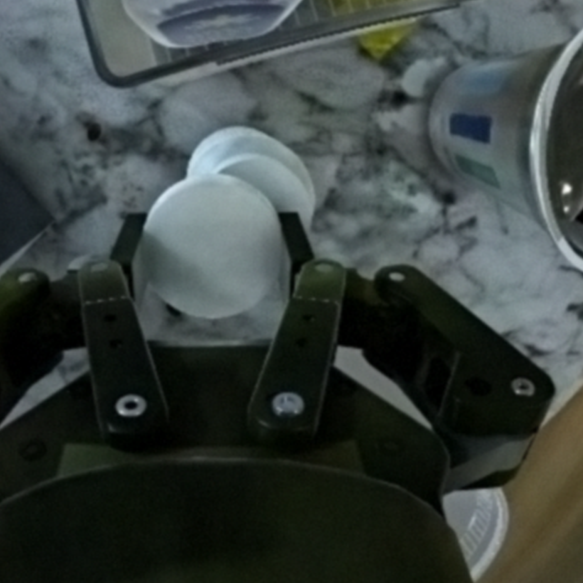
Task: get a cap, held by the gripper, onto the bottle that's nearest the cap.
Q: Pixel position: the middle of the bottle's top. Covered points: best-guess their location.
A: (254, 217)

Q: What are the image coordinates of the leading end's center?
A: (212, 241)

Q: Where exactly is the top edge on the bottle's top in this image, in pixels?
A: (255, 158)

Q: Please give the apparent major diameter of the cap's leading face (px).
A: 138

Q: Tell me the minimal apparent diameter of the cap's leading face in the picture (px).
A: 131

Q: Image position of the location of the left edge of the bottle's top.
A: (195, 217)

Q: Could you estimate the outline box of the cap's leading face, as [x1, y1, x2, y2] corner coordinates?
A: [143, 173, 281, 304]

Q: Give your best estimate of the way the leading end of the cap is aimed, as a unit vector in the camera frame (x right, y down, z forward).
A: [-0.03, -0.26, 0.97]

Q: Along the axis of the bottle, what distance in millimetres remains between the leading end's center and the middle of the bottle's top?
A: Unclear from nearly end-on: about 0 to 19 mm. A side view would help.

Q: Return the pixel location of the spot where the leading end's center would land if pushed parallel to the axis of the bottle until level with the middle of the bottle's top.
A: (212, 236)

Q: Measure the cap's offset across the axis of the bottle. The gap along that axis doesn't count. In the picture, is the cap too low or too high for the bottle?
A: It's too low in the picture.

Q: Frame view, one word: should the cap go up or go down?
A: up

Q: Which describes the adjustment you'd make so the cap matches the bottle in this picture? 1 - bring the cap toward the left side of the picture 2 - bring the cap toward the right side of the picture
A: 2

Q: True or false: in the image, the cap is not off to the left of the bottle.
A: False

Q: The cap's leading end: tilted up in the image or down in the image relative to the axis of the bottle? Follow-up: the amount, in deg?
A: 3.1 deg up

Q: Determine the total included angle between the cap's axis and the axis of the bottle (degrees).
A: 3.1
